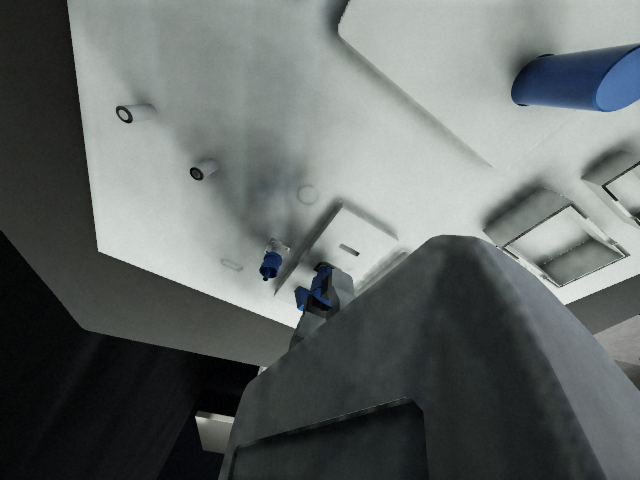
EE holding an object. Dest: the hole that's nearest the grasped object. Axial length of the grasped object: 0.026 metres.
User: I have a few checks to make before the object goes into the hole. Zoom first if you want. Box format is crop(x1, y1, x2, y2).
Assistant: crop(280, 230, 380, 330)
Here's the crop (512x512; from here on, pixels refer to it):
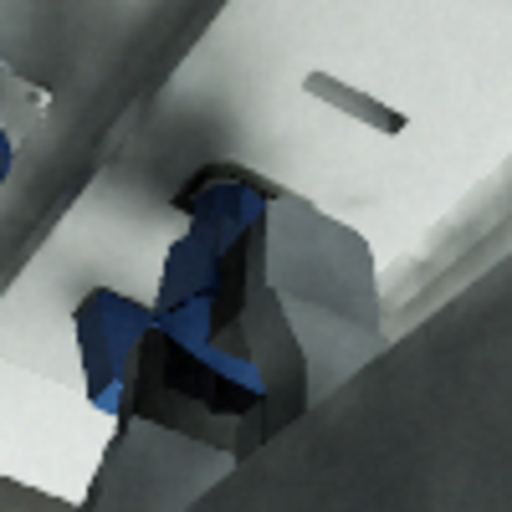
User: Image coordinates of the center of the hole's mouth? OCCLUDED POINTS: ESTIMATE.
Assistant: (251, 208)
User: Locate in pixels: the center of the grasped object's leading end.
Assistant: (250, 217)
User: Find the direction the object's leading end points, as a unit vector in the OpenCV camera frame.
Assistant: [0.14, -0.58, 0.80]
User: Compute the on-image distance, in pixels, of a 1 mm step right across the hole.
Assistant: 6.2
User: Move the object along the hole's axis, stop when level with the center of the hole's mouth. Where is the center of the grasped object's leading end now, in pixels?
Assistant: (251, 207)
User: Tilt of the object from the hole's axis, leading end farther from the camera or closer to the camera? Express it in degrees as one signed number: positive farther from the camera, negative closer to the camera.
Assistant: 1
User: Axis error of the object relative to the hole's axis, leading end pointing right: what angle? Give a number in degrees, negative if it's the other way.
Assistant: 3
